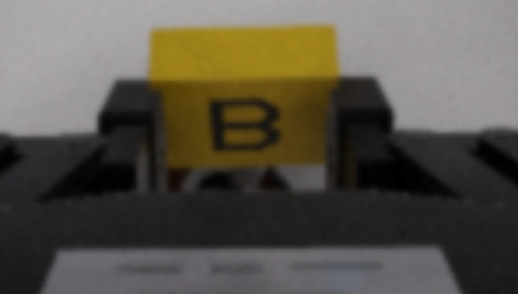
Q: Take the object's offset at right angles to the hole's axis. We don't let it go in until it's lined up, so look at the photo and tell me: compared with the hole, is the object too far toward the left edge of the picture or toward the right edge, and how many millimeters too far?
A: Toward the right edge, 4.4 mm

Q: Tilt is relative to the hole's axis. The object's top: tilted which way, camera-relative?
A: Away from the camera.

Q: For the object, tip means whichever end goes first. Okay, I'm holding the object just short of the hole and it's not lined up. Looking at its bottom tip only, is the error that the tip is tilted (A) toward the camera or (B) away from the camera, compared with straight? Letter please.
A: A

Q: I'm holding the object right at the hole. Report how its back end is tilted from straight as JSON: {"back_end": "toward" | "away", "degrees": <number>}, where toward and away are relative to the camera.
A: {"back_end": "away", "degrees": 10}
